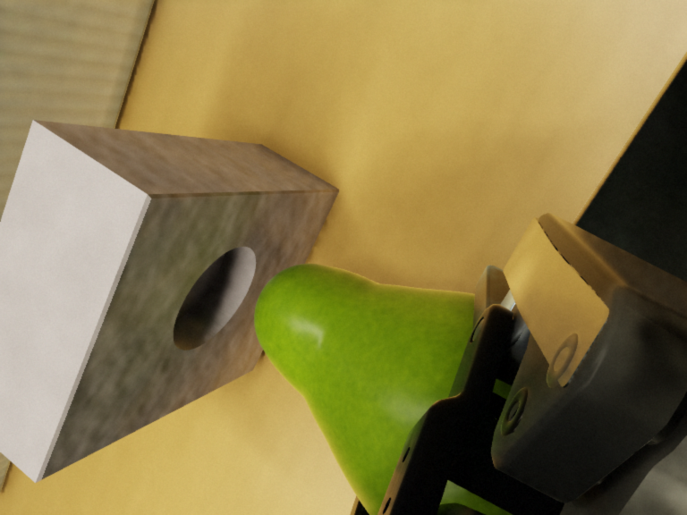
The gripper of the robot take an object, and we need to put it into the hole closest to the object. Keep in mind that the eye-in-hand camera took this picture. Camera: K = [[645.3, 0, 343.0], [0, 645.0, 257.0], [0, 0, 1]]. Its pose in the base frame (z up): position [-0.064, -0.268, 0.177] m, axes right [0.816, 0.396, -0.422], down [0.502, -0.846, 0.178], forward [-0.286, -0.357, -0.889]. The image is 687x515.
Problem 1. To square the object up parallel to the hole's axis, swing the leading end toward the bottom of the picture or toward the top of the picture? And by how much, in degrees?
Down, 1 degree
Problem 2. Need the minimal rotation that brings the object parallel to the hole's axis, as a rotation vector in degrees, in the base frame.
[0, 1, 0]
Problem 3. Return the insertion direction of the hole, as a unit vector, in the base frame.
[-1.00, 0.00, 0.00]
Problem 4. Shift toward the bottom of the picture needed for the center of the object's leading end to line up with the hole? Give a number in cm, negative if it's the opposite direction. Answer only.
1.0
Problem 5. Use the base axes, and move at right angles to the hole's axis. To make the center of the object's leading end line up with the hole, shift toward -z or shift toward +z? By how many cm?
+z, 0.4 cm
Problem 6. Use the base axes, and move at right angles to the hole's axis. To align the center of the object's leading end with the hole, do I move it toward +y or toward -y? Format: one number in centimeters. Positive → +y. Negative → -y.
-1.0
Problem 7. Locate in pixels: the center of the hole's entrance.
(216, 299)
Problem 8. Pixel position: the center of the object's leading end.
(268, 290)
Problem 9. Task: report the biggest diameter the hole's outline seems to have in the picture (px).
123 px
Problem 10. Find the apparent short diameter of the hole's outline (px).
49 px
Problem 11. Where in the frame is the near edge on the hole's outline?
(193, 285)
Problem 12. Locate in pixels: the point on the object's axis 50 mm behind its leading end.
(414, 388)
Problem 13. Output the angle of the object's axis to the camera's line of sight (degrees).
69 degrees
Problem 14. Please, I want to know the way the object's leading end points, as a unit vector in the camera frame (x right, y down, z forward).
[-0.81, -0.51, 0.30]
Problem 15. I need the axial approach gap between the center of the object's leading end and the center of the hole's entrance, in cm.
1.3 cm
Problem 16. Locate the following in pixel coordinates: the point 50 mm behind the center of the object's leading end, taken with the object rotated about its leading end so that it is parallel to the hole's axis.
(415, 387)
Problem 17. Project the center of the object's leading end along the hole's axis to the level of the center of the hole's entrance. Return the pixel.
(235, 268)
